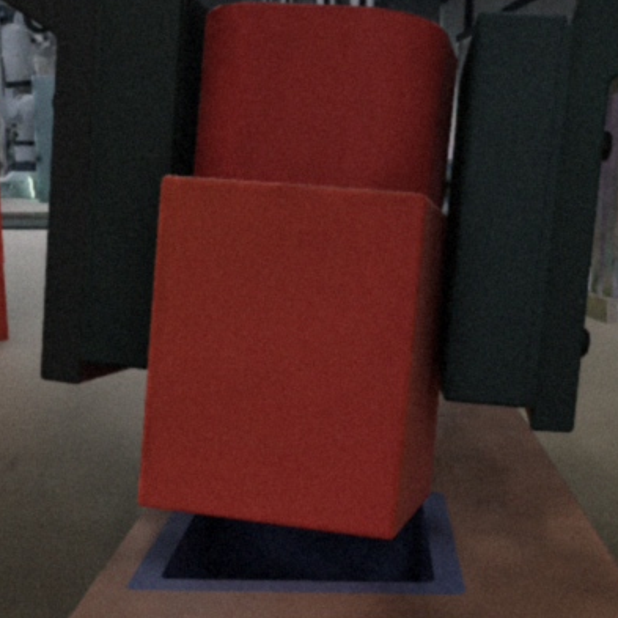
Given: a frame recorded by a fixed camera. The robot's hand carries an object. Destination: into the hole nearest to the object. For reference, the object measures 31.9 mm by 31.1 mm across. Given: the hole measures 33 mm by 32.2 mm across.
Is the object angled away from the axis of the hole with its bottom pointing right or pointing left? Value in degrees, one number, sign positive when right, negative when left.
-5

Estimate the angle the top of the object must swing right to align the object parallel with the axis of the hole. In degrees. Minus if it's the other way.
-5

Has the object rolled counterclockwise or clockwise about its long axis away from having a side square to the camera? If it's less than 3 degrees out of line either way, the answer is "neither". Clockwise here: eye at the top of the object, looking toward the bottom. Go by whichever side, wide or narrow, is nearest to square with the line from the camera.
clockwise

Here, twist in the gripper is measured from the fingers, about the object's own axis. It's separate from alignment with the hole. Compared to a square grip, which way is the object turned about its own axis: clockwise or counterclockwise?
clockwise

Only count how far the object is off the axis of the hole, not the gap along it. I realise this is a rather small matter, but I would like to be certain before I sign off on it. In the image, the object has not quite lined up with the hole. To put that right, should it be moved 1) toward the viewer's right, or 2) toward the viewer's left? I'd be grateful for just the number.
1

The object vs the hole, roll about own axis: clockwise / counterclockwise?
clockwise

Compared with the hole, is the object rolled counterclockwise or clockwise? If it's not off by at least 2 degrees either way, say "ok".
clockwise

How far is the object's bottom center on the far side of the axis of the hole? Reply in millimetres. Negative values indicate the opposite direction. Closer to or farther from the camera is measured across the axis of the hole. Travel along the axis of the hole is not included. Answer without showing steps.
-0.9

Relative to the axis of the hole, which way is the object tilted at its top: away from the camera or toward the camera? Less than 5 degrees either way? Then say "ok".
away
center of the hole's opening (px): (306, 534)
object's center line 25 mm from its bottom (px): (313, 308)
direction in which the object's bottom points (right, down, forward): [-0.09, 0.99, 0.10]
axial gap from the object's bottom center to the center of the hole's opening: 5.0 mm
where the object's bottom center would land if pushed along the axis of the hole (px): (296, 536)
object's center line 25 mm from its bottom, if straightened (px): (295, 309)
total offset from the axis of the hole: 1.6 mm
